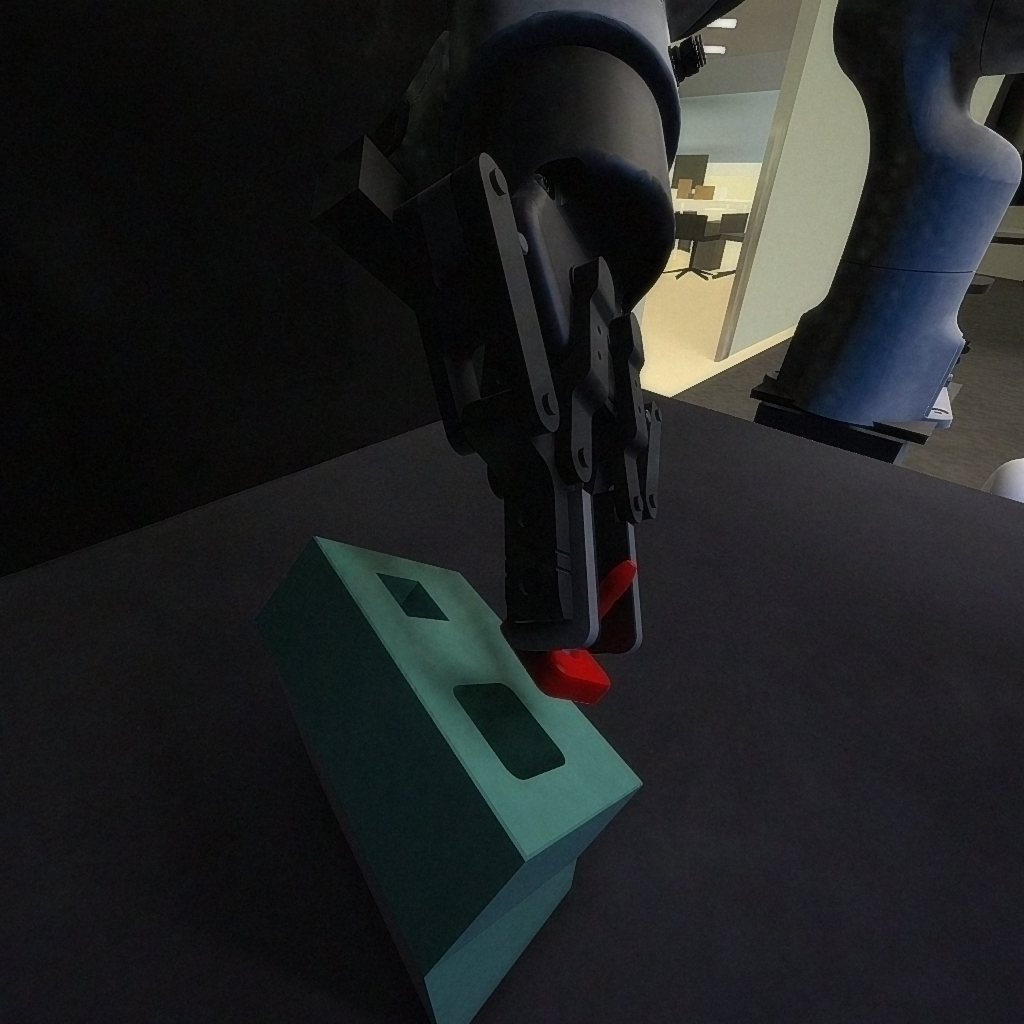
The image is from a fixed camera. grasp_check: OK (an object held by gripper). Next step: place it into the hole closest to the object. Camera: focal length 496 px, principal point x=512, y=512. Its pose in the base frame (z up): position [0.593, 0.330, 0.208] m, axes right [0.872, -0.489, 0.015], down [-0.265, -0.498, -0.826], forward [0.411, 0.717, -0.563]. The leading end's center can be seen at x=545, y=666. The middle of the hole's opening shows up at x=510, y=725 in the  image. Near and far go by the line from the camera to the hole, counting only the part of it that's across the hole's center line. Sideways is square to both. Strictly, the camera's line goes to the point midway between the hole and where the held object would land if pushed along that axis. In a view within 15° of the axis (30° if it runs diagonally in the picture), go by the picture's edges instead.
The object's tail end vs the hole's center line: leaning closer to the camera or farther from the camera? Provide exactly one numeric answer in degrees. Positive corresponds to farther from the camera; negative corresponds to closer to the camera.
-1
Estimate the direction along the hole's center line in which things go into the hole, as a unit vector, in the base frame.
[-0.68, 0.00, -0.74]
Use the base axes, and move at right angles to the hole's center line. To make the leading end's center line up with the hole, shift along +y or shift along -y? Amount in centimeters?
-y, 0.31 cm
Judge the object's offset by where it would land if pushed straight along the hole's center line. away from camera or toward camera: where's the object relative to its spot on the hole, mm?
away from camera, 1.5 mm
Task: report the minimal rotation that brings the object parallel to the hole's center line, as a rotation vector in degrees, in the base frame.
[-1, 0, 1]
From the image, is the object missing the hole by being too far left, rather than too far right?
Yes
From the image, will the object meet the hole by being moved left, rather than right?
No
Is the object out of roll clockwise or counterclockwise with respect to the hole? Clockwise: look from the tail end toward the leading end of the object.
Clockwise
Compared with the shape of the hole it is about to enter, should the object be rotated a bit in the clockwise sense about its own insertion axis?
No
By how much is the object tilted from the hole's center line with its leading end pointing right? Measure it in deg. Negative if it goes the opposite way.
-1
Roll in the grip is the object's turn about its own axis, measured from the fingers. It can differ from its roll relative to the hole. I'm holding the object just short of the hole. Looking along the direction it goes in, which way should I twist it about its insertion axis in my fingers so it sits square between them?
Counterclockwise
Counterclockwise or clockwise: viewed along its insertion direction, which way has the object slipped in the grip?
It has slipped clockwise in the grip.
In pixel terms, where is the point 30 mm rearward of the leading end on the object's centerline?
x=617, y=581
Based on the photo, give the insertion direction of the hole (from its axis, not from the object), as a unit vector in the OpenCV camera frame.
[-0.60, 0.79, 0.14]
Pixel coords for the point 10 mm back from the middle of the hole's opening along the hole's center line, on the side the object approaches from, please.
x=533, y=698
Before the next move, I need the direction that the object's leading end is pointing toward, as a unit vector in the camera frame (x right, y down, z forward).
[-0.61, 0.78, 0.16]
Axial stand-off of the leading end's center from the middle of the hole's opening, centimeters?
1.85 cm
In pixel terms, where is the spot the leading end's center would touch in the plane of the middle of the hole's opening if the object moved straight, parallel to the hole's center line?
x=504, y=716
